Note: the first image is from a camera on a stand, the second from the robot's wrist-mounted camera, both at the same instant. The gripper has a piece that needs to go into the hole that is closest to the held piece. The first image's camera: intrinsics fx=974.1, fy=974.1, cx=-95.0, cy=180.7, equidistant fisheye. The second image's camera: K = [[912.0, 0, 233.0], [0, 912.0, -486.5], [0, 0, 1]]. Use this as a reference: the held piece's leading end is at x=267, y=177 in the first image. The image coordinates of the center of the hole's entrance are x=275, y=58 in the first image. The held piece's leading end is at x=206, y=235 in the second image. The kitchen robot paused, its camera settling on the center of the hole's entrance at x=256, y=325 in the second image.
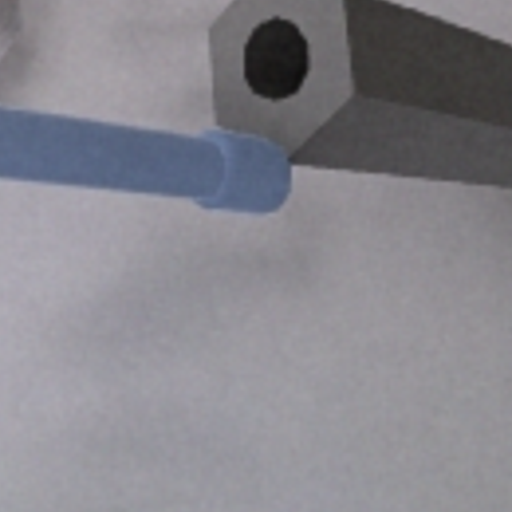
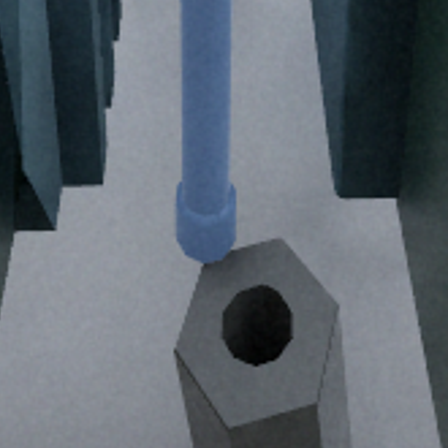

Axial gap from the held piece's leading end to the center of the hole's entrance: 1 mm
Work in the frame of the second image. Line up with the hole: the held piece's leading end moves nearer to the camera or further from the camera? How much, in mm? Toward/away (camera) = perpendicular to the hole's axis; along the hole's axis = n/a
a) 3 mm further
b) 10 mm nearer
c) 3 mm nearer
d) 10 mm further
b
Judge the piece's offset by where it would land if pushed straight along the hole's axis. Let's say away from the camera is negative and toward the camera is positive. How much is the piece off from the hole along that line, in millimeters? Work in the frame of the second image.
-10 mm
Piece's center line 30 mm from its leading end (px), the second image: x=202, y=64
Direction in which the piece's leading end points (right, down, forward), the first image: [0.90, 0.11, 0.41]
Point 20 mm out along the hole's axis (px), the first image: x=113, y=25
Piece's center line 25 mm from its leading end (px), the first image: x=35, y=141
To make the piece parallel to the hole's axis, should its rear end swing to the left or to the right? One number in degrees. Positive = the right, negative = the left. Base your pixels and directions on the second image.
-5
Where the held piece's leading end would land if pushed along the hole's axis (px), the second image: x=206, y=240
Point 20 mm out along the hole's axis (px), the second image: x=240, y=211
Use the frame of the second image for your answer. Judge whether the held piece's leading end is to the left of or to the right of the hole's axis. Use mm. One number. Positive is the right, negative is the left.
-4
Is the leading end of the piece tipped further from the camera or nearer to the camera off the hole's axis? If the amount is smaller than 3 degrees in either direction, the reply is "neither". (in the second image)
neither
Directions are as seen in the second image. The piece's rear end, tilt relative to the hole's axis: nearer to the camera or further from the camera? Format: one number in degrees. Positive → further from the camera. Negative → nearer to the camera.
-1
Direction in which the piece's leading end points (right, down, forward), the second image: [0.00, 0.93, 0.37]
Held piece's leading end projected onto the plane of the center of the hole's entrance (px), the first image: x=273, y=178
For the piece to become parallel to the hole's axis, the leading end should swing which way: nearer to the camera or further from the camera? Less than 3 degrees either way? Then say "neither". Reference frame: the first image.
Further
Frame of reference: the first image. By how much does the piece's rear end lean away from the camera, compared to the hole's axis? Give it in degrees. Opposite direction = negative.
+5
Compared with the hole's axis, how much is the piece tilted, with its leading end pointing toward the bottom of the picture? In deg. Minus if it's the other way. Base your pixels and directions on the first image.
+3
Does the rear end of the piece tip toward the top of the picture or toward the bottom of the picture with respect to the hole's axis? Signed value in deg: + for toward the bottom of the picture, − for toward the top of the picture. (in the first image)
-3
